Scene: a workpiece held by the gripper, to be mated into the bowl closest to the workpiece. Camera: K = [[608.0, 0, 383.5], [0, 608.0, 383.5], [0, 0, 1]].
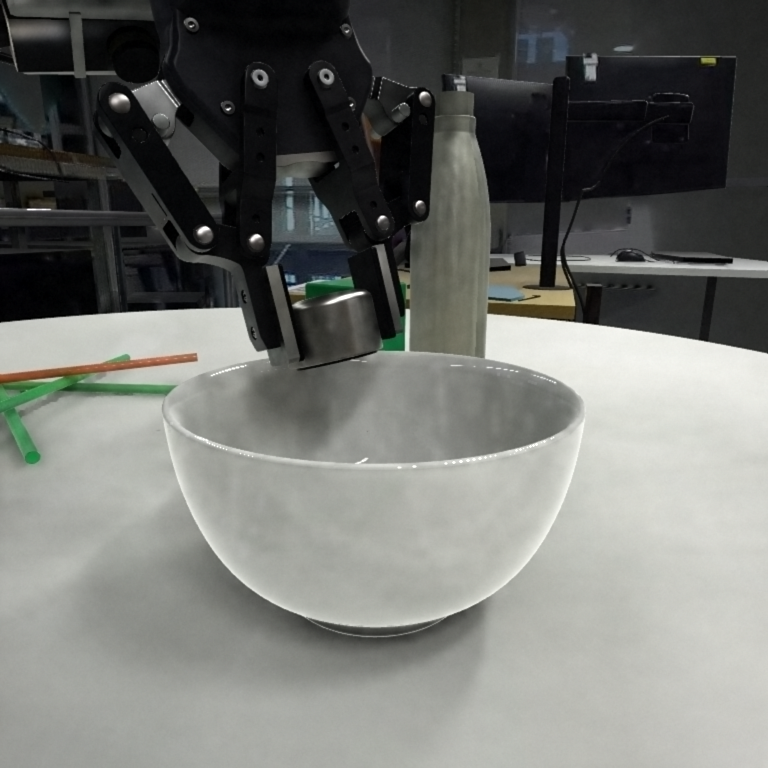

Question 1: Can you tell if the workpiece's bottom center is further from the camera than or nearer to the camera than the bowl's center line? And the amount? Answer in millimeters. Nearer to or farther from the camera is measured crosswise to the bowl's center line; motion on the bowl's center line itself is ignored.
further, 20 mm
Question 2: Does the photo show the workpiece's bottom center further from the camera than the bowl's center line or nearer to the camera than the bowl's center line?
further
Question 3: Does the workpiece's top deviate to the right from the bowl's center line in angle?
no
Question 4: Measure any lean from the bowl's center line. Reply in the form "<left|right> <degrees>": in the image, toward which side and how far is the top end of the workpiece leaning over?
left 13
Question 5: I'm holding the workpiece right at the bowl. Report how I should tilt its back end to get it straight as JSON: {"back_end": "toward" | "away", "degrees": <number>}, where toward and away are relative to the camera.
{"back_end": "toward", "degrees": 10}
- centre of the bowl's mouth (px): [374, 391]
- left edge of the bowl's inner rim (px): [178, 392]
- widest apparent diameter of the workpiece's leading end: 96 px
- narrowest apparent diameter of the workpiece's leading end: 4 px
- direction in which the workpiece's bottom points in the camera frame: [0.22, 0.97, 0.10]
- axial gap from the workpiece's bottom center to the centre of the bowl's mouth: 7 mm
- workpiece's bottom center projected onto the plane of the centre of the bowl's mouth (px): [337, 378]
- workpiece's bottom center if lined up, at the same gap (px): [374, 372]
